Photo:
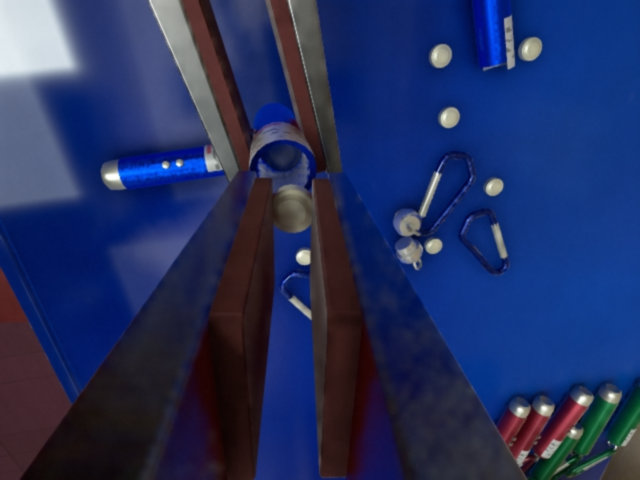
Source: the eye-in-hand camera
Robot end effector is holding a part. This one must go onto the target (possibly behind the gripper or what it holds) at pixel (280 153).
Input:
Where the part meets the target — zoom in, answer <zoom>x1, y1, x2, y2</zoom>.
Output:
<zoom>240, 90, 410, 260</zoom>
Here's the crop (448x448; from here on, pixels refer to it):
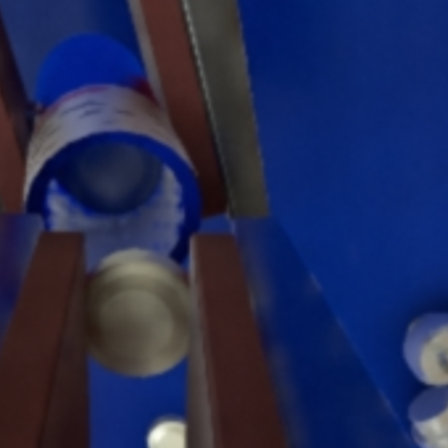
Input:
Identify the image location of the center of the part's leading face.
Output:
[138, 306]
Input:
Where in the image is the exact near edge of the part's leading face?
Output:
[131, 247]
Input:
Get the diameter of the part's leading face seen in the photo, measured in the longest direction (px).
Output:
122 px
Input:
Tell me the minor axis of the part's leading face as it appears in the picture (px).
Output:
113 px
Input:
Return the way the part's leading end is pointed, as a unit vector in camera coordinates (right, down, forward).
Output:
[-0.04, -0.44, 0.90]
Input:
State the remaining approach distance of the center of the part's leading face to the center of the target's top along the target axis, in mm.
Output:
Hard to tell from nearly end-on: roughly 13 to 24 mm. A side view would help.
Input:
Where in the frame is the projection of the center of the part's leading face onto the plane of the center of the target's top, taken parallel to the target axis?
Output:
[128, 235]
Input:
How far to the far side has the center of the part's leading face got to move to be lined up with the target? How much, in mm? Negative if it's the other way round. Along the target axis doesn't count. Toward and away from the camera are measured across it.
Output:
-6
